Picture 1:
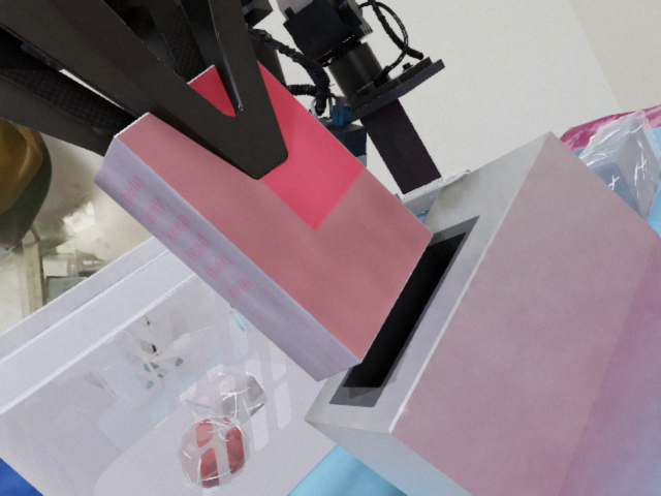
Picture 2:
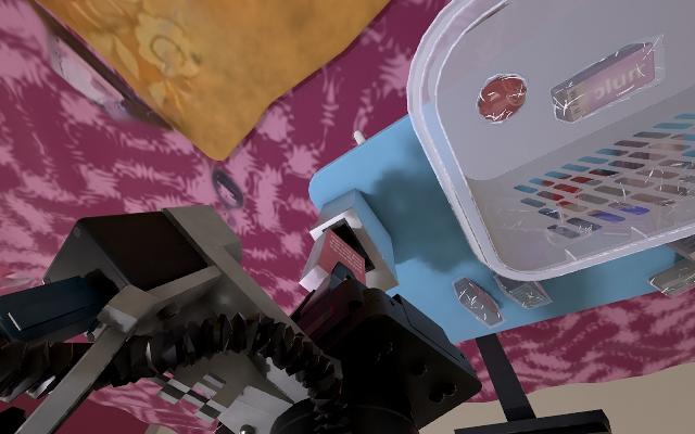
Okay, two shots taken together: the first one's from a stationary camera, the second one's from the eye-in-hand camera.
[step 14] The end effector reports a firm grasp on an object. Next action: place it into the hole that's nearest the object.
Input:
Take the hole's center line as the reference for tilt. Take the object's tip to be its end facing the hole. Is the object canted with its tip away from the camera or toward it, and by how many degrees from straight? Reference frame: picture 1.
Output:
Tip toward the camera, 3°

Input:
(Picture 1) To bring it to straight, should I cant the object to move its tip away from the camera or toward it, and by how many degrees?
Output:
Tip away from the camera, 3°

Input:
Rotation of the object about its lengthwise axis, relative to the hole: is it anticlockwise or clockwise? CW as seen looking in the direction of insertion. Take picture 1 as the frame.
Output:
Anticlockwise

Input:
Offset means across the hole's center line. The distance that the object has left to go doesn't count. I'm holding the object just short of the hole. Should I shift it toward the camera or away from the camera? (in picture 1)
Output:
I should shift it away from the camera.

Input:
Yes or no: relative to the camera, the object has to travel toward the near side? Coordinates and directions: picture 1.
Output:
No

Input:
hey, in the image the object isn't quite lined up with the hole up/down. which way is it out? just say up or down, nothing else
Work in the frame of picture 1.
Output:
down

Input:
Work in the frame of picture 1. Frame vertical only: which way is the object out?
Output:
Toward the bottom

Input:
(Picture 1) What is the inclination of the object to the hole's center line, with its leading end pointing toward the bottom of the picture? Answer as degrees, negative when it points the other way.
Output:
+4

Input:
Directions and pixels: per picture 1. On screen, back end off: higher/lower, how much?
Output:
Higher, 4°

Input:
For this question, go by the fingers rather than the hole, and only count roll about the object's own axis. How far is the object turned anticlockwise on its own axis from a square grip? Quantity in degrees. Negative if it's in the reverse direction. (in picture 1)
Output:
0
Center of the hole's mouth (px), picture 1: (404, 309)
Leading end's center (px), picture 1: (378, 304)
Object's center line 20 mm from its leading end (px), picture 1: (322, 251)
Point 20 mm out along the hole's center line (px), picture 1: (349, 264)
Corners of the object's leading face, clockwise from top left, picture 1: (391, 260), (434, 234), (361, 363), (317, 383)
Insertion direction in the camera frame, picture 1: [0.76, 0.62, 0.20]
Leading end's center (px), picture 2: (339, 250)
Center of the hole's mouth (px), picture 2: (348, 249)
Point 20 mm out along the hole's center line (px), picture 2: (347, 257)
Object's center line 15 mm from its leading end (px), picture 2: (338, 257)
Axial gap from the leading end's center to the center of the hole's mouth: 9.0 mm
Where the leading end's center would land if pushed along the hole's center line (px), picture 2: (341, 247)
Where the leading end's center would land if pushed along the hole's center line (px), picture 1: (404, 325)

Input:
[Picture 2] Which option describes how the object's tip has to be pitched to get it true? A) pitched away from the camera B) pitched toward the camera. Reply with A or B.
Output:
A

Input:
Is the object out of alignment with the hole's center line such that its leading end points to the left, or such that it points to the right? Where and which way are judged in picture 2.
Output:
Left

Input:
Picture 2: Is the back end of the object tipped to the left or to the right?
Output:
right
